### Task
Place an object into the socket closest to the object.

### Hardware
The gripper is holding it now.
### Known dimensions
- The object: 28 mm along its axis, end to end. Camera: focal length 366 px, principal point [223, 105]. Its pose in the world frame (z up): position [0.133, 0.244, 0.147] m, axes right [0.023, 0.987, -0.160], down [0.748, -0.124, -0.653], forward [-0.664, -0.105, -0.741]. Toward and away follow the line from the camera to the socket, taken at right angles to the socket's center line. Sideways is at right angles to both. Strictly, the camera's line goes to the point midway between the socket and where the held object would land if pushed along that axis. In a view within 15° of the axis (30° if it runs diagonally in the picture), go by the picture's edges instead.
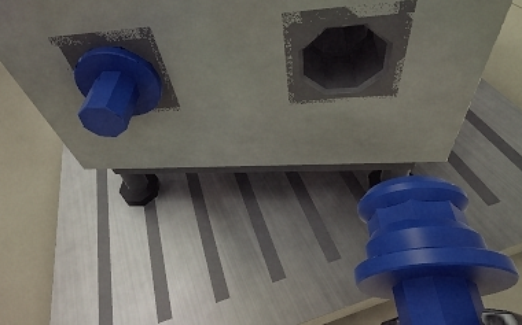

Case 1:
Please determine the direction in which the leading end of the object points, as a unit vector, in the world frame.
[-1.00, 0.08, 0.04]
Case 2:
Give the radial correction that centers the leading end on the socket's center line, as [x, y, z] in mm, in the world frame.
[-1.2, -7.6, 5.6]
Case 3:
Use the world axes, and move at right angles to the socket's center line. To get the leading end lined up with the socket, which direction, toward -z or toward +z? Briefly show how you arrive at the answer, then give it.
Move to the right ≈ -6.0 mm, along [0.10, 0.96, 0.26]
Move further from the camera ≈ -7.4 mm, along [0.09, 0.25, -0.96]
z: -6.0 × 0.26 + -7.4 × -0.96 = 5.5 mm
Answer: +z
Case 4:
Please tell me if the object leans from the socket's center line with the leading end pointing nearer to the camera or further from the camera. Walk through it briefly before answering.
Leading end at [406, 194]
10 mm back along its center line: [422, 250]
If it were straight, that would be at [421, 247]
The difference has a component of 2.6 px further from the camera
At about 2.55 px/mm, that's 2.6 / 2.55 = 1.0 mm
Its rear end leans asin(1.0 / 10) = 6° that way, so its leading end points nearer to the camera
Answer: nearer
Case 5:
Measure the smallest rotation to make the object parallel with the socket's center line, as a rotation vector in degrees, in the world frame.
[-1, -6, -2]
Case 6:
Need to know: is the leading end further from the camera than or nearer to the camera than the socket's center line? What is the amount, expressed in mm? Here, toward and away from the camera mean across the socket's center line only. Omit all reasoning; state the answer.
7.4 mm further
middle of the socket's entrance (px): [343, 62]
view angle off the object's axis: 66°
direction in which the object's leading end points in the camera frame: [0.05, -0.78, 0.63]
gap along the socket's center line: 32.2 mm
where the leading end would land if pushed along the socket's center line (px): [374, 78]
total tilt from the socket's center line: 6°
